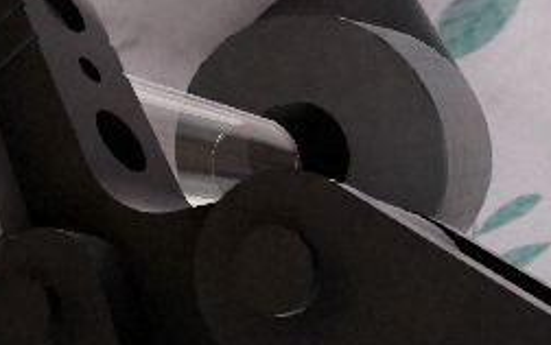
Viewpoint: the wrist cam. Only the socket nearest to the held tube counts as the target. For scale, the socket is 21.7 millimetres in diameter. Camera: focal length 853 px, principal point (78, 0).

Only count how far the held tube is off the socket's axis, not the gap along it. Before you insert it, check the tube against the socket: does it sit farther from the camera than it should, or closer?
Farther
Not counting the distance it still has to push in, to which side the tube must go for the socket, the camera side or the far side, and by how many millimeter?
To the camera side, 5.6 mm.
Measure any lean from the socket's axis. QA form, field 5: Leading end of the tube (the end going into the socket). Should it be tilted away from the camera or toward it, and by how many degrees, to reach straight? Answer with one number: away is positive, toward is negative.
-2°
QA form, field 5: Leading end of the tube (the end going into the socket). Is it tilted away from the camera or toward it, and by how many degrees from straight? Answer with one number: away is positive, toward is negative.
2°
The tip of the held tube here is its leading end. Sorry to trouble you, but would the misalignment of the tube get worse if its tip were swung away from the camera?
Yes
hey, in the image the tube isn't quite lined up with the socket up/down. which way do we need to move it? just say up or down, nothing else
up
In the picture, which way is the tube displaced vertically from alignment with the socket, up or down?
Down
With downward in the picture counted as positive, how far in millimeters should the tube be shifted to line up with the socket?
-1.5 mm
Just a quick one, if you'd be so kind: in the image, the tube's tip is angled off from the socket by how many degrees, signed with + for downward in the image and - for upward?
+8°
